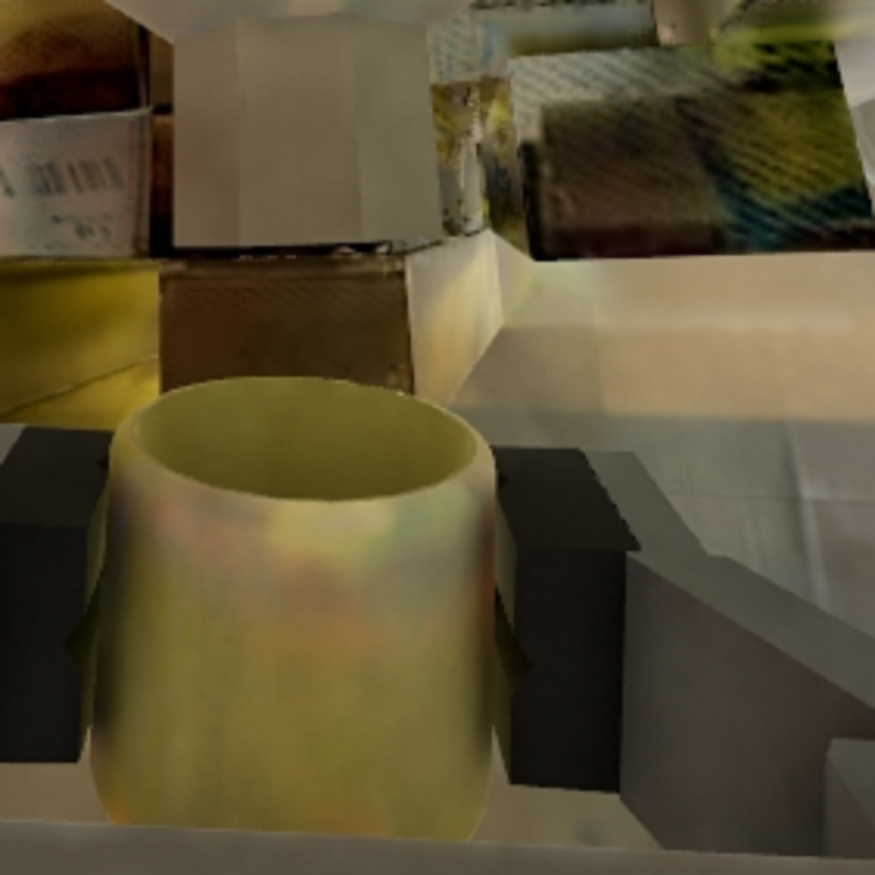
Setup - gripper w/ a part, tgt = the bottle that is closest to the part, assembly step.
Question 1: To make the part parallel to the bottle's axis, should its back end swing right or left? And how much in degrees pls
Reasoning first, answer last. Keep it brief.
Leading end at (302, 427)
20 mm back along its center line: (293, 678)
If it were straight, that would be at (312, 693)
The difference has a component of 19.0 px left
At about 11.81 px/mm, that's 19.0 / 11.81 = 1.6 mm
Its back end leans asin(1.6 / 20) = 5° that way, so its leading end points right
=> right, 5°
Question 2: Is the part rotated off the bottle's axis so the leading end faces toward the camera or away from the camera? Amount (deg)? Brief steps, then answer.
Leading end at (302, 427)
20 mm back along its center line: (293, 678)
If it were straight, that would be at (312, 693)
The difference has a component of 12.9 px away from the camera
At about 6.34 px/mm, that's 12.9 / 6.34 = 2.0 mm
Its back end leans asin(2.0 / 20) = 6° that way, so its leading end points toward the camera
=> toward, 6°
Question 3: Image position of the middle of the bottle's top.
(310, 240)
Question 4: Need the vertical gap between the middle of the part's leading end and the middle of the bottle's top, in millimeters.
15.8 mm
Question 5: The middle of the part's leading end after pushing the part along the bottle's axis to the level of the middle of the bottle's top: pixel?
(295, 242)
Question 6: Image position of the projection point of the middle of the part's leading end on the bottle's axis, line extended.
(317, 409)
